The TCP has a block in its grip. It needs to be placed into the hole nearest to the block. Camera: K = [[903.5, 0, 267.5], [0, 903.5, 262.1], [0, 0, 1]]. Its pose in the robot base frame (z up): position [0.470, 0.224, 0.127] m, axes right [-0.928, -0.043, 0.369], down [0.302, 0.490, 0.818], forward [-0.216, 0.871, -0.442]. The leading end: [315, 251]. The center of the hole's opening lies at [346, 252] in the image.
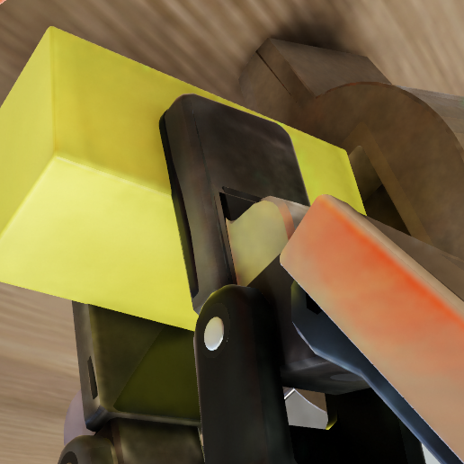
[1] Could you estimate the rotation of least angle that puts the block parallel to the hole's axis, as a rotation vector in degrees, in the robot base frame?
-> [-8, -13, 5]

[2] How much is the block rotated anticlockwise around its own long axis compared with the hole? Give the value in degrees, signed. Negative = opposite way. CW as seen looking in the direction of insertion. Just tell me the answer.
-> 1

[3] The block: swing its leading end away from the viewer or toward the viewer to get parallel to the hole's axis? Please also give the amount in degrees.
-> away, 5 degrees

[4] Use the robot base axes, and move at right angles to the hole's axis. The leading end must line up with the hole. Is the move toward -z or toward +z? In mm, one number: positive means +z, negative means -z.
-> -0.2

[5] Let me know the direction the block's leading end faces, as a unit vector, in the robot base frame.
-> [-0.79, 0.56, 0.26]

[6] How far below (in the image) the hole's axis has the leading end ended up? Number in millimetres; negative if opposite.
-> -0.2

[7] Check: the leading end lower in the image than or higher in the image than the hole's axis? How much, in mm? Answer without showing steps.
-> higher, 0.2 mm

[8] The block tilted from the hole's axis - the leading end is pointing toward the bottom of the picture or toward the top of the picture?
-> down

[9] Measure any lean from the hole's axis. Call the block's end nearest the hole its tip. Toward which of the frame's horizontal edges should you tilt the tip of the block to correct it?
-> Toward the top edge

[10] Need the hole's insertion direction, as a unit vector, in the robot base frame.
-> [-0.86, 0.51, 0.00]
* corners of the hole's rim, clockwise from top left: [360, 141], [431, 273], [333, 360], [276, 236]
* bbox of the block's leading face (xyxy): [258, 146, 384, 357]
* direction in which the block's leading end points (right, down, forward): [0.80, 0.25, 0.54]

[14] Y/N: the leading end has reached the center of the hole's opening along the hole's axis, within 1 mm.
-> no
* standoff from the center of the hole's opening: 8.9 mm
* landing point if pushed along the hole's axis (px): [349, 251]
